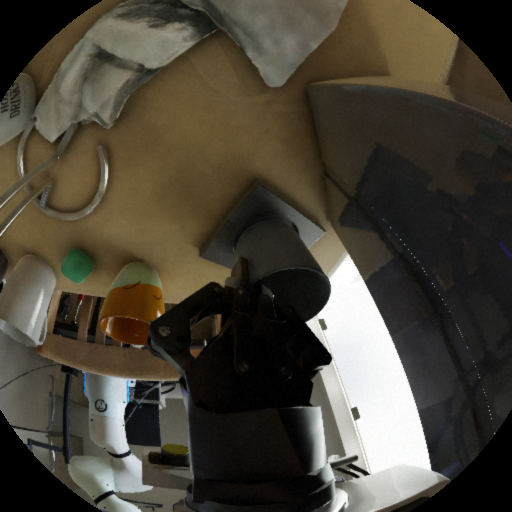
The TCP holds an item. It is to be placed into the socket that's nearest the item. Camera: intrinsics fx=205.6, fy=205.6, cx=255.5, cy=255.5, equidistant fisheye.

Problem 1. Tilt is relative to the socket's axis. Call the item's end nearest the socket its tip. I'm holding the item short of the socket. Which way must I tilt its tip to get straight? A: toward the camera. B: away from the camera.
A
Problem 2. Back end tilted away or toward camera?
toward
